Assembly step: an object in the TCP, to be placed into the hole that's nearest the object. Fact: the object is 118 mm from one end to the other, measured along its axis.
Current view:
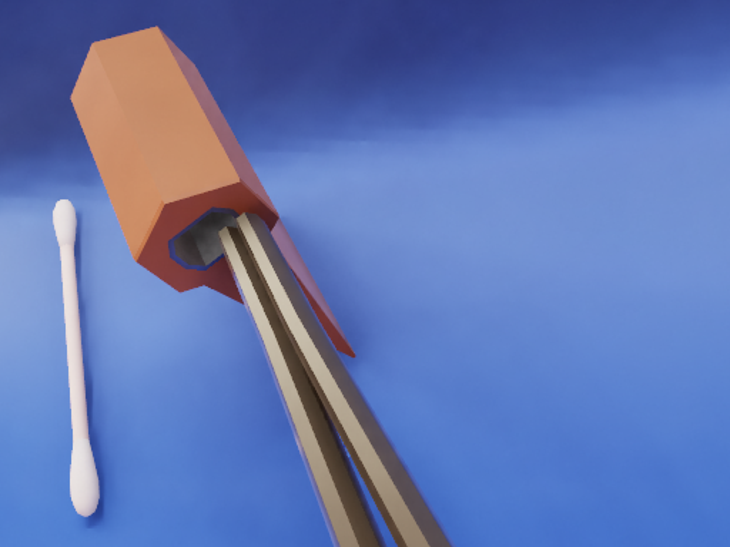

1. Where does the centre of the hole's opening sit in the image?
(208, 239)
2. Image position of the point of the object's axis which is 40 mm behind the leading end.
(371, 506)
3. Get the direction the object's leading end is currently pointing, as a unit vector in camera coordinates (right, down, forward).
[-0.31, -0.62, 0.72]
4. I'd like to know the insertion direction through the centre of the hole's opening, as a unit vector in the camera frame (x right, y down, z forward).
[-0.36, -0.66, 0.67]
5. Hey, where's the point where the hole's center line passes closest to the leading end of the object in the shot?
(211, 244)
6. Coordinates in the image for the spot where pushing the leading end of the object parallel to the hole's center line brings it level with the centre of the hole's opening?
(239, 226)
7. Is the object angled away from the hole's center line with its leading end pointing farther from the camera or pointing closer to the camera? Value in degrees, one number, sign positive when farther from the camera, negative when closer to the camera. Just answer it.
4.0
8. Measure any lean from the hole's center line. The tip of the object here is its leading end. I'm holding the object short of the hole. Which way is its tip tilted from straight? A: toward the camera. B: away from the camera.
B
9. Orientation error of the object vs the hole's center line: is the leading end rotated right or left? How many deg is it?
right, 1.4°
